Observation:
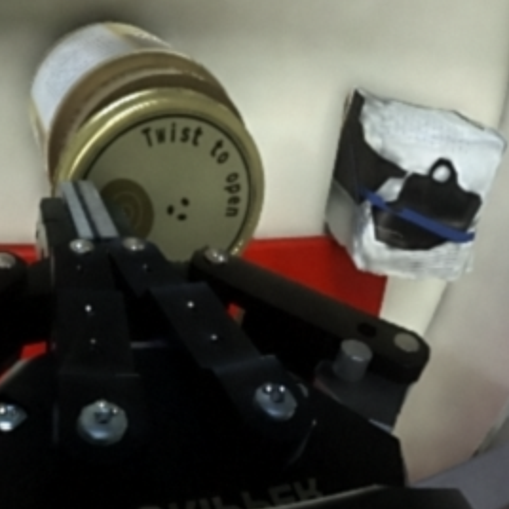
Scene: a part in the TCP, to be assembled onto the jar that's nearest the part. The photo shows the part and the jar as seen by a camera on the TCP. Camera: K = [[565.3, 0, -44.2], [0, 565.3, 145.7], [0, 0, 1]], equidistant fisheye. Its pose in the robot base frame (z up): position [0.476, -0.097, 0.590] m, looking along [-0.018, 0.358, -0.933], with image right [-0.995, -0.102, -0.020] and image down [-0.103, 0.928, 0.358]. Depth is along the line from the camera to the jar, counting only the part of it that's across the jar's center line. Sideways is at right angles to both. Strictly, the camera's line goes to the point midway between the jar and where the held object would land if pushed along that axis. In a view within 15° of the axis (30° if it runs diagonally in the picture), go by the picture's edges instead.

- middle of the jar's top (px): [161, 170]
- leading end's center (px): [159, 198]
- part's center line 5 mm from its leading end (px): [164, 203]
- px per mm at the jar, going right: 3.0
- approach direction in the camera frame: [0.02, -0.36, 0.93]
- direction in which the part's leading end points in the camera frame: [0.01, -0.27, 0.96]
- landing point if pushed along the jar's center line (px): [153, 190]

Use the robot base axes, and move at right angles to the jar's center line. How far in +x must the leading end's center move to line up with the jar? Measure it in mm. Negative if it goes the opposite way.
-1.1

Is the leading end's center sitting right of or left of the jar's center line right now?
left

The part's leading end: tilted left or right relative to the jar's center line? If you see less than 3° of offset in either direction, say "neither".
left

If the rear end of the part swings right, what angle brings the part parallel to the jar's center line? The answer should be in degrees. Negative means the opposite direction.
-4

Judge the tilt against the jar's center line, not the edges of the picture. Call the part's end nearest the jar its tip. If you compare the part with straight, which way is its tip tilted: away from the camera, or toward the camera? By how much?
Away from the camera, 4 degrees

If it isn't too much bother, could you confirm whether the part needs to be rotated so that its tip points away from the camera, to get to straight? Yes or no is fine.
No

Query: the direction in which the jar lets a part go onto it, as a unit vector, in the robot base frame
[0.00, 0.00, -1.00]

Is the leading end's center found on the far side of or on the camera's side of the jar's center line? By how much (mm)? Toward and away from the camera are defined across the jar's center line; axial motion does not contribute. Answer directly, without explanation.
4.2 mm to the far side

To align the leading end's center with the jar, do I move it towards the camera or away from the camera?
towards

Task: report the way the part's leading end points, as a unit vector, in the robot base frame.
[0.00, 0.09, -1.00]
